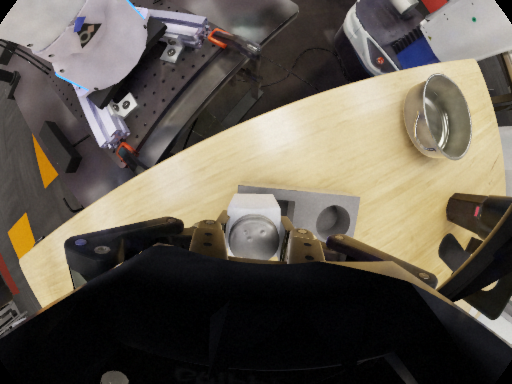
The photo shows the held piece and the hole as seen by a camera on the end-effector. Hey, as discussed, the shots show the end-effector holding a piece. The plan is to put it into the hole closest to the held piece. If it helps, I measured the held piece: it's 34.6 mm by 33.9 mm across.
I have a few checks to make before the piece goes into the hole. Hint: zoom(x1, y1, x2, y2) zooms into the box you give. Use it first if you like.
zoom(160, 150, 310, 300)
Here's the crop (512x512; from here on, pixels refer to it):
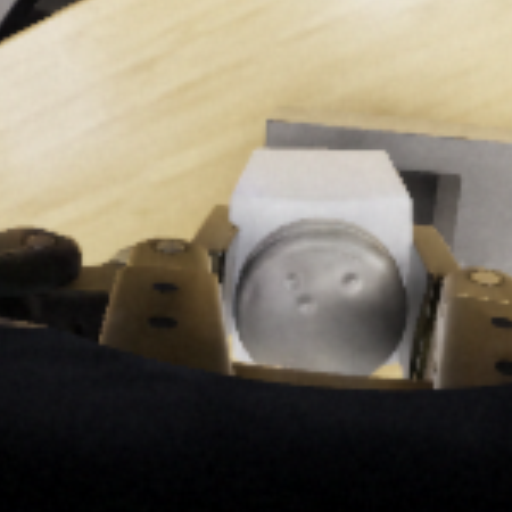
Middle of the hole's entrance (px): (387, 236)
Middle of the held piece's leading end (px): (318, 215)
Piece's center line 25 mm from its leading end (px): (319, 244)
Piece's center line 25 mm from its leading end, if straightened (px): (319, 239)
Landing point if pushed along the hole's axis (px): (318, 205)

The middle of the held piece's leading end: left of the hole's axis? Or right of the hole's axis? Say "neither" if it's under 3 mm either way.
Left

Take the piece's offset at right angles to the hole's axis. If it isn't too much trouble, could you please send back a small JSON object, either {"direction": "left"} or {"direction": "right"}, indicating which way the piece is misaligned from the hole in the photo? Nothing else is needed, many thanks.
{"direction": "left"}

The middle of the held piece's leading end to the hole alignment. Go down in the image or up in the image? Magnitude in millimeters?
8.9 mm down

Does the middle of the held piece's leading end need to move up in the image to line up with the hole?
No

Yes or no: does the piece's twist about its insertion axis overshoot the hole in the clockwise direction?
No

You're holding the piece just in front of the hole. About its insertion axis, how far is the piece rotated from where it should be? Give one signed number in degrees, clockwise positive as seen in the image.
-4.6°

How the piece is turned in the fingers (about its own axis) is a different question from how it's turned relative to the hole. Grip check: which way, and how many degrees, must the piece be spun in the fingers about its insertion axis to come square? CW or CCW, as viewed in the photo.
CW 6.2°

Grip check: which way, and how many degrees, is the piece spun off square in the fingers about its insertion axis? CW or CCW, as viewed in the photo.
CCW 6.2°

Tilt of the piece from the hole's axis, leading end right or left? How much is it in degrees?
0.0°

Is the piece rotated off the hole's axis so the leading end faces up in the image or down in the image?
Up

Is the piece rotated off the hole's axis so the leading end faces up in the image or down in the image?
Up
